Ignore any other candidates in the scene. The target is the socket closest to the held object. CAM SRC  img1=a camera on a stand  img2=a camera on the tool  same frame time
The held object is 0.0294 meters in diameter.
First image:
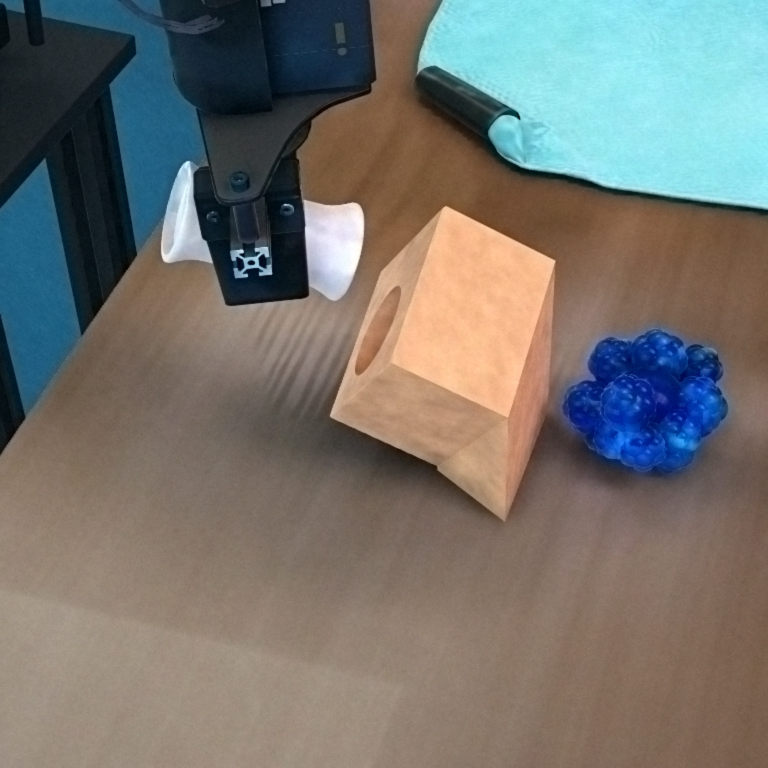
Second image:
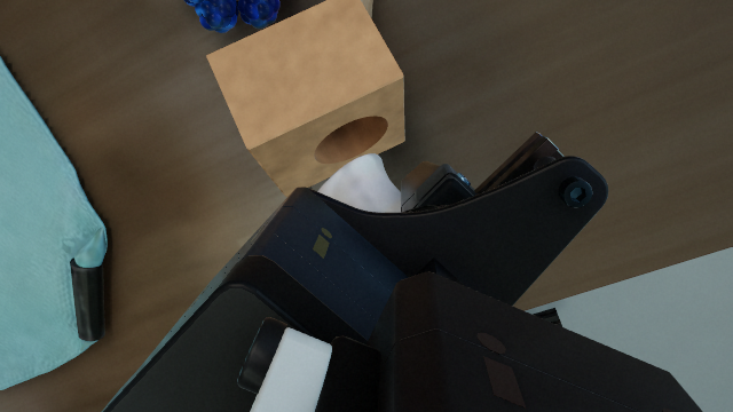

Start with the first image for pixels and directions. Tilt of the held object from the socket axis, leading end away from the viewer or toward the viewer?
away
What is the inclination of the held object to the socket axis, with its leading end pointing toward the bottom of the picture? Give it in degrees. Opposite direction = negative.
-12
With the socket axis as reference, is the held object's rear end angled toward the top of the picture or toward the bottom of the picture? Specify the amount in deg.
12° down
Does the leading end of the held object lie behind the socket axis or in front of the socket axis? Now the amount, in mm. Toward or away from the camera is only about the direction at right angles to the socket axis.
10.3 mm in front
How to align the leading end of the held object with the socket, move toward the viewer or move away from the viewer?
away
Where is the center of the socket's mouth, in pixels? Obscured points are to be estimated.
(377, 330)
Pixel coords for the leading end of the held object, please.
(346, 252)
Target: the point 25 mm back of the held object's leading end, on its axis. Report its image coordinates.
(265, 233)
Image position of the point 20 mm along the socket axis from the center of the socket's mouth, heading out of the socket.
(319, 302)
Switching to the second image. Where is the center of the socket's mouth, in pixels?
(351, 141)
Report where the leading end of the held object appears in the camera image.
(344, 185)
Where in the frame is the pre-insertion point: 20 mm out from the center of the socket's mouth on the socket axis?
(374, 186)
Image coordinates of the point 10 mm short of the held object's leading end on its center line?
(364, 207)
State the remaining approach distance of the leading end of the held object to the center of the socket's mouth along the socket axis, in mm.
20.8 mm
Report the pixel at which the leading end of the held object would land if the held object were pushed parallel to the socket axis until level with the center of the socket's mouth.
(319, 133)
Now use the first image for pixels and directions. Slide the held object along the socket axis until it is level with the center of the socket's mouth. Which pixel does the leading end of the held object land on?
(408, 282)
